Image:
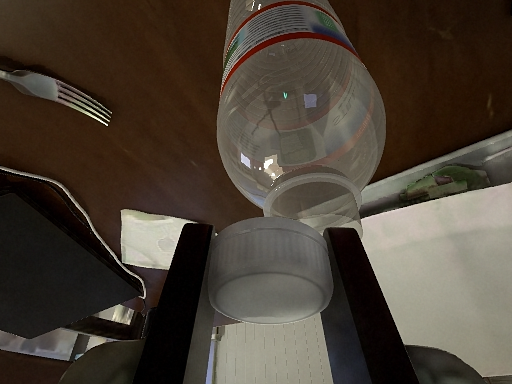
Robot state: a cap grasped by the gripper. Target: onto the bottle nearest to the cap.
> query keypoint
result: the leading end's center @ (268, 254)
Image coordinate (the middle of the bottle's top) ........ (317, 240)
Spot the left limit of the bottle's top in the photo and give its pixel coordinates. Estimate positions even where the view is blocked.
(273, 244)

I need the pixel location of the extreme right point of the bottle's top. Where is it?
(363, 235)

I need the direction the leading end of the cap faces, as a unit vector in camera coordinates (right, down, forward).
[0.02, -0.68, 0.73]

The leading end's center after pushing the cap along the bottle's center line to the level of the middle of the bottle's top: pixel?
(267, 229)

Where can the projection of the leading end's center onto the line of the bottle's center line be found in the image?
(322, 264)

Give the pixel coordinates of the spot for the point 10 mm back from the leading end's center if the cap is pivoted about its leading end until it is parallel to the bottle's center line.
(270, 295)

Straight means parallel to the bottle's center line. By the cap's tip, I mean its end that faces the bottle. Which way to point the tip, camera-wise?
Toward the camera.

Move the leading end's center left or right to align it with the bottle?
right

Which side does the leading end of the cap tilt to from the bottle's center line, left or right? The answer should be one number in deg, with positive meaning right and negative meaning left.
1

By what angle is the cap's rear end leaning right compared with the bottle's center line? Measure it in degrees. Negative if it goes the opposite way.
-1

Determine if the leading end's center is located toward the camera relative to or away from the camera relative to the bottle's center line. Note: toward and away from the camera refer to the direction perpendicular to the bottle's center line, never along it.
toward

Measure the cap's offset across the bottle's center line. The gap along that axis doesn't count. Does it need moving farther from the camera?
Yes.

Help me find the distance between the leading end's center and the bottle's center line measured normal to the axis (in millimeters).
15.4 mm
